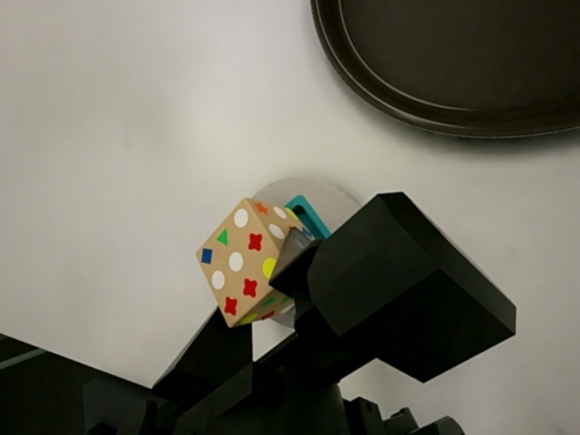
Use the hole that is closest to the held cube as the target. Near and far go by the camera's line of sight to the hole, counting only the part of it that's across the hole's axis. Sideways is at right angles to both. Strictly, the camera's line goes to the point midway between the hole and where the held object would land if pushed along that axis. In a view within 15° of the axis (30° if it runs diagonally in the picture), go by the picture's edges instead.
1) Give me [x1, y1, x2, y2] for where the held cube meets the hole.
[230, 140, 420, 330]
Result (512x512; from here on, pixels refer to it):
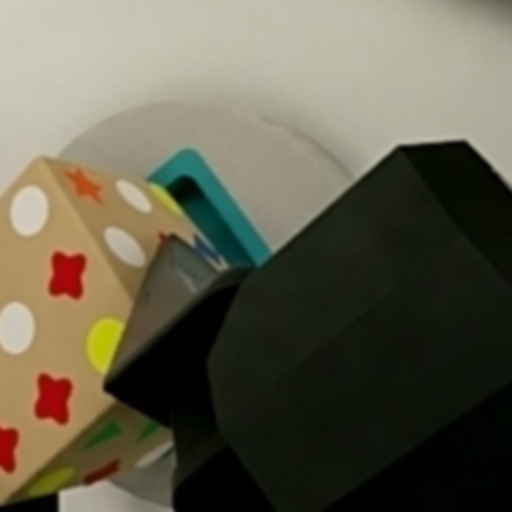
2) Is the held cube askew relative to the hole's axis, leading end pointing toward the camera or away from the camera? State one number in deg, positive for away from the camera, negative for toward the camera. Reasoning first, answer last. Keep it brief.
If it were straight, the held cube would be seen about 29° from end-on
It's seen about 33° from end-on
Its rear end leans 33 - 29 = 4° away from the camera, so its leading end points toward the camera
=> -4
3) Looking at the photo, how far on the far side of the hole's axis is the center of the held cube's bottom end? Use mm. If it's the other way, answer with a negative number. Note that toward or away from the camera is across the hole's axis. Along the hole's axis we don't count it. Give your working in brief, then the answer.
Leading end at (157, 324), hole at (170, 306)
Gap along the axis ≈ 11.2 mm
Pushed straight in, it lands at (175, 317)
Its miss has a component of 0.3 px toward the camera
Scale that way ≈ 3.01 px/mm
Offset = 0.3 / 3.01 = 0.1 mm
=> -0.1
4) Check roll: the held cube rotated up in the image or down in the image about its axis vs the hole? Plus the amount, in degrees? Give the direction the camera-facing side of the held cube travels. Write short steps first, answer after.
Across its leading end, its midline runs from (105, 253) to (216, 404)
Matched to the hole, that would run from (113, 245) to (206, 412)
So it's rolled about 8° up in the image
=> Up, 8 degrees
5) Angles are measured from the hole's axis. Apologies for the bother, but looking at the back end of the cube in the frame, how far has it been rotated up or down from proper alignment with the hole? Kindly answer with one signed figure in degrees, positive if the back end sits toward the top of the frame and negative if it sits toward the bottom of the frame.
+10°
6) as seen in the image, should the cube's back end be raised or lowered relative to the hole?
it should be lowered.
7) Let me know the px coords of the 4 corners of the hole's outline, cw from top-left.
(54, 283), (184, 166), (309, 334), (157, 443)
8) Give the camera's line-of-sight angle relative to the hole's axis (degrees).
28 degrees
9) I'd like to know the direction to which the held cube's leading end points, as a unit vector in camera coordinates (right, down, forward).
[0.55, 0.11, 0.83]
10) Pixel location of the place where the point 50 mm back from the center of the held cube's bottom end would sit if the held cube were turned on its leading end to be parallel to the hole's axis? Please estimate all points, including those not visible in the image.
(54, 362)
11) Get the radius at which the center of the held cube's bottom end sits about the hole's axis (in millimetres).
3.5 mm
